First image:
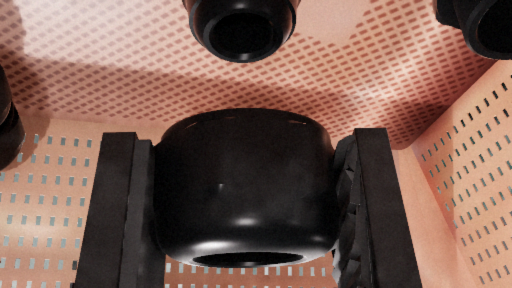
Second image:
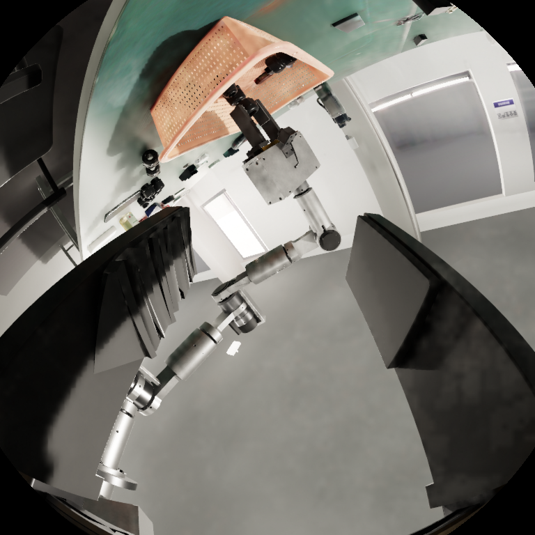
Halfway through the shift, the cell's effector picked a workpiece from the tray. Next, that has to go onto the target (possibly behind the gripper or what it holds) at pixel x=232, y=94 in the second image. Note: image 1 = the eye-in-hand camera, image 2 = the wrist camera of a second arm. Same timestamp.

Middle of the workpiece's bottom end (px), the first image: [245, 142]
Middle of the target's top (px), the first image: [243, 37]
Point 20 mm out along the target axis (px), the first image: [245, 104]
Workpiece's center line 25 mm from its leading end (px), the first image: [248, 253]
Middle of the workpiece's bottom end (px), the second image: [242, 104]
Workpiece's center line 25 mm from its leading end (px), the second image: [251, 113]
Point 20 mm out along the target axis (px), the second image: [238, 102]
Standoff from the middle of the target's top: 28.1 mm
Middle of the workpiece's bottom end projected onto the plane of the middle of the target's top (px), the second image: [233, 93]
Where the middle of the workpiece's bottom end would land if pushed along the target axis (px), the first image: [242, 47]
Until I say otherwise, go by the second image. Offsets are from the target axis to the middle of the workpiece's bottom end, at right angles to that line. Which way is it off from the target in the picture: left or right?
Right
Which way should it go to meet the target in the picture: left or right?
Left
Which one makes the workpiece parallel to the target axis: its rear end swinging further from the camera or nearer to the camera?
Further
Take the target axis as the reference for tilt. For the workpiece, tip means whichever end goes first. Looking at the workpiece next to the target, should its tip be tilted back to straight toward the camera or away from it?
Its tip should be tilted back toward the camera.
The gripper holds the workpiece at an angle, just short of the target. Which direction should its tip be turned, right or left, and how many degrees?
Right, 7 degrees
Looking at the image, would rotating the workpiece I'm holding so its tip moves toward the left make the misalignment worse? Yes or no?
Yes
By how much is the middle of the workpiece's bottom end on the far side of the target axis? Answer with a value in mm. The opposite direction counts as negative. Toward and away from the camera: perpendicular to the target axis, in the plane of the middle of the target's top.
-2.1
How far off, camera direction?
2.1 mm too close to the camera.
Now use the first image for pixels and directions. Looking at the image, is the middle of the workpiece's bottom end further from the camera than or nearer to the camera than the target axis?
Further
